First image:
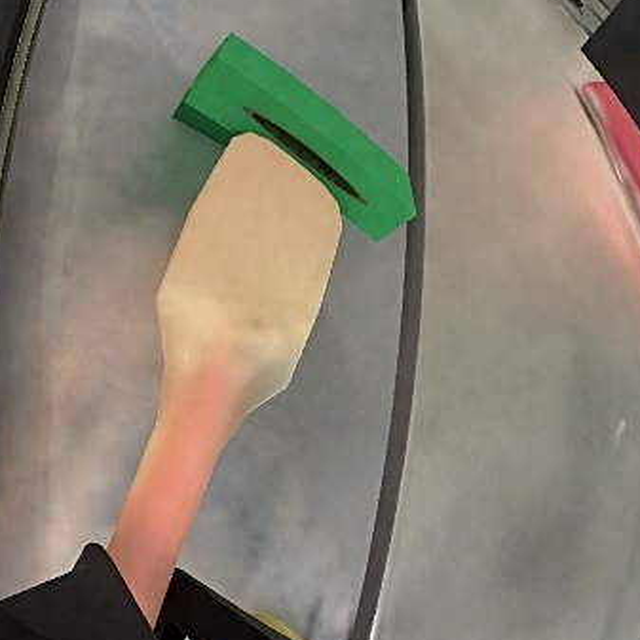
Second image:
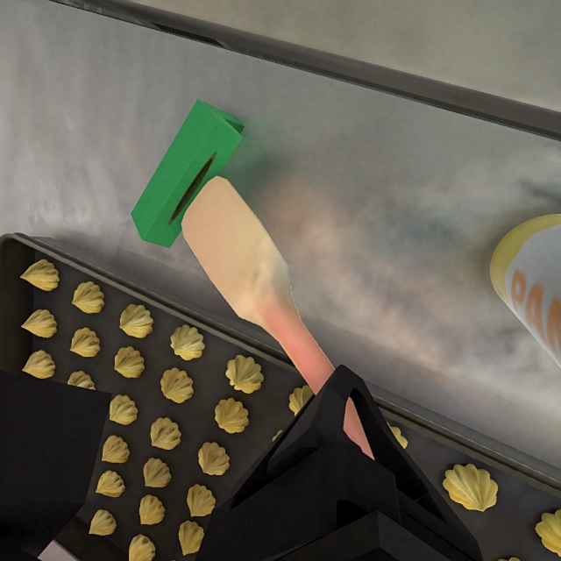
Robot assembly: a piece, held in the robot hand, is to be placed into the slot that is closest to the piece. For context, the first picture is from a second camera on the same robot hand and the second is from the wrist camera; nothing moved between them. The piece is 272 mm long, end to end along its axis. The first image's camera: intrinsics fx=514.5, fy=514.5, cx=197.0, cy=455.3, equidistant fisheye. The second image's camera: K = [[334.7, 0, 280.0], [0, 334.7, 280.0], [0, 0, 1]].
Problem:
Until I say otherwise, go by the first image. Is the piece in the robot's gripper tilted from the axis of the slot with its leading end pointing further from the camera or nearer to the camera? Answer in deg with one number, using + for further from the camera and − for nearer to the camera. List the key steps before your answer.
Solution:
If it were straight, the piece would be seen about 30° from end-on
It's seen about 36° from end-on
Its back end leans 36 - 30 = 6° further from the camera, so its leading end points nearer to the camera
=> -6
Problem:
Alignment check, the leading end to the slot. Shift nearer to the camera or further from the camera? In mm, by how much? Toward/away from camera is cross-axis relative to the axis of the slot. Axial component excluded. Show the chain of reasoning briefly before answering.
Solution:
The first image: leading end at (297, 164), slot at (308, 156)
The second image: leading end at (196, 197), slot at (191, 190)
Let g be the gap along the axis, d the offset away from the first image's camera, and s the offset to the right in the first image
s ≈ -3.6 mm
In the first image it looks 3.4 mm out along the axis: 0.48 g + 0.88 d + 0.02 s = 3.4
In the second image it looks 0.1 mm across the axis (right is positive): 0.9 d + 0.43 s = 0.1
Solving: g = 3.9 mm, d = 1.8 mm
=> nearer, 1.8 mm
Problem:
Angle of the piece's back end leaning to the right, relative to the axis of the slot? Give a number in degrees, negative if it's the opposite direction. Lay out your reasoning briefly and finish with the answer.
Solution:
Leading end at (297, 164)
50 mm back along its center line: (261, 254)
If it were straight, that would be at (289, 248)
The difference has a component of 27.4 px to the left
At about 3.44 px/mm, that's 27.4 / 3.44 = 8.0 mm
Its back end leans asin(8.0 / 50) = 9° that way, so its leading end points to the right
=> -9
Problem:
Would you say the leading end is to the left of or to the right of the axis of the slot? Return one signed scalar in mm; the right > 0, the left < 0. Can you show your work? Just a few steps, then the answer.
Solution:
Leading end at (297, 164), slot at (308, 156)
Gap along the axis ≈ 3.9 mm
Pushed straight in, it lands at (298, 159)
Its miss has a component of 10.0 px to the left
Scale that way ≈ 2.79 px/mm
Offset = 10.0 / 2.79 = 3.6 mm
=> -3.6
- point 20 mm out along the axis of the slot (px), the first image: (306, 183)
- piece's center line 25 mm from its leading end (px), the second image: (213, 222)
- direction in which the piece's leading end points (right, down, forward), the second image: [-0.54, -0.74, 0.40]
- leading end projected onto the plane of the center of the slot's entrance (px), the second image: (194, 194)
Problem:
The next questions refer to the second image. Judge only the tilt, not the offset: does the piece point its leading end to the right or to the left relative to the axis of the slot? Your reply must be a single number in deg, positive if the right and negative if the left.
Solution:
-1
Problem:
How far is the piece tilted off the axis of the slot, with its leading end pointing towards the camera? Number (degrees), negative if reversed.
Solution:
11
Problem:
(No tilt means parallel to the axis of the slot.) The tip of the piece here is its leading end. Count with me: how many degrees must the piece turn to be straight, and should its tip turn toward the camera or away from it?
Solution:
11 degrees, away from the camera.
